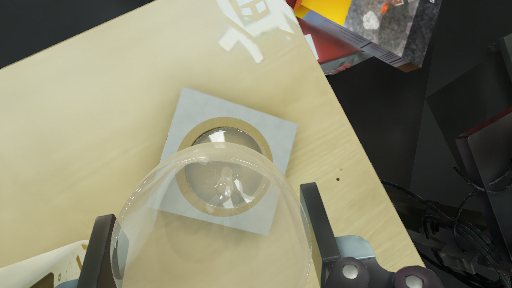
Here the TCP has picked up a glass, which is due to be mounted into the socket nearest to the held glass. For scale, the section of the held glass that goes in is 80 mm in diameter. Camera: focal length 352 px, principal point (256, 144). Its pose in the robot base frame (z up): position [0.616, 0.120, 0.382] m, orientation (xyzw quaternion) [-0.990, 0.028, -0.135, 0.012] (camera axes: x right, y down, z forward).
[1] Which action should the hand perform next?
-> Swing the glass's tail end 13° to the right and 7° toward the top of the picture, pivoting on its leading end. Shift the glass 2 mm toward the top of the picture. Then slide it straight in.
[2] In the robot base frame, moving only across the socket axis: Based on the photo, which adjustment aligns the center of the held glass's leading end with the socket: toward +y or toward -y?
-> +y
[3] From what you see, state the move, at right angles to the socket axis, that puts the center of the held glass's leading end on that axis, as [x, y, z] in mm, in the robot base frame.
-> [0.5, 1.6, 0.0]
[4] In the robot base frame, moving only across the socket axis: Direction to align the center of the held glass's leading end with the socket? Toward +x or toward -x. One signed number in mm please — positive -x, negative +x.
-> 0
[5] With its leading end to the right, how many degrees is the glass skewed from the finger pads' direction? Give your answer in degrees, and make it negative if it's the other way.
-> 0
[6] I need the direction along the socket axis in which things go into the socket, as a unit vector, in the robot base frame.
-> [0.00, 0.00, -1.00]
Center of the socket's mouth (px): (225, 166)
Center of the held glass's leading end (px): (227, 168)
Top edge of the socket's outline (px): (225, 126)
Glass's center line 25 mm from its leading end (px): (226, 173)
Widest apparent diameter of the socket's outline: 81 px
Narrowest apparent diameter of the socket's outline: 79 px
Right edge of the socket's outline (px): (264, 166)
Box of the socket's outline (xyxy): [184, 126, 264, 207]
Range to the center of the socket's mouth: 35.4 cm
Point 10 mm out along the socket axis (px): (227, 166)
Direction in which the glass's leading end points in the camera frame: [-0.05, -0.09, 0.99]
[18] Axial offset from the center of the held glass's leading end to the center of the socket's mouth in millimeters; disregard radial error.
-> Can't tell exactly when looking along the axis: probably 4 to 40 mm. A side view would help.
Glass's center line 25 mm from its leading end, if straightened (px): (232, 169)
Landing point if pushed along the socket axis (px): (225, 168)
